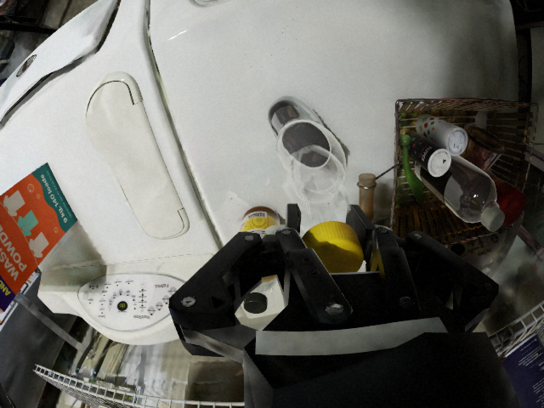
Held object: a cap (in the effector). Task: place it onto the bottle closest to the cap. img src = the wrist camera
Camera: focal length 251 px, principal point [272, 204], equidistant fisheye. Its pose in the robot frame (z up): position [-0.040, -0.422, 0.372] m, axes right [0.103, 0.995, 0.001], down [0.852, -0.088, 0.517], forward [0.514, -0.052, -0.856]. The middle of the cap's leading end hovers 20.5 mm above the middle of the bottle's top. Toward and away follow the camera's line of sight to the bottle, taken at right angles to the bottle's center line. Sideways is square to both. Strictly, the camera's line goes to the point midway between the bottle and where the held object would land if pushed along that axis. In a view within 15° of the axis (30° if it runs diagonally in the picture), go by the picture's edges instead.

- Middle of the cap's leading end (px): [328, 245]
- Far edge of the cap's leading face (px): [335, 264]
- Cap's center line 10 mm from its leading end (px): [331, 256]
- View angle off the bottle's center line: 34 deg
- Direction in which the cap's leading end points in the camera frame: [0.01, -0.51, 0.86]
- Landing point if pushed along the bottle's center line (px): [323, 224]
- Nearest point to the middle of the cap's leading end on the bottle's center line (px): [336, 226]
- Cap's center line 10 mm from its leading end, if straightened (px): [332, 256]
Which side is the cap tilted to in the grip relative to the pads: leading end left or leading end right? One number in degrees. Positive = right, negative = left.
-1
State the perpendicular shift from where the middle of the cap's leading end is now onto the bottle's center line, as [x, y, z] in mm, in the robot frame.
[-13.2, 3.8, 0.0]
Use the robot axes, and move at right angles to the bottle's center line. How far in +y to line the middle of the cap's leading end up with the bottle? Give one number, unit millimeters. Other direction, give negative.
3.8
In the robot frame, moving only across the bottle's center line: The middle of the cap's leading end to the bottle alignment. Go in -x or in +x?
-x
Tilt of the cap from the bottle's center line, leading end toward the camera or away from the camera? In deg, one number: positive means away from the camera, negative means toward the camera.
0
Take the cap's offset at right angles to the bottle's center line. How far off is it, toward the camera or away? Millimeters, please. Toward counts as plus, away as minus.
-11.7 mm
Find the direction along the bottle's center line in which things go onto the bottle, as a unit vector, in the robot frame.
[0.00, 0.00, -1.00]
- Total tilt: 1 deg
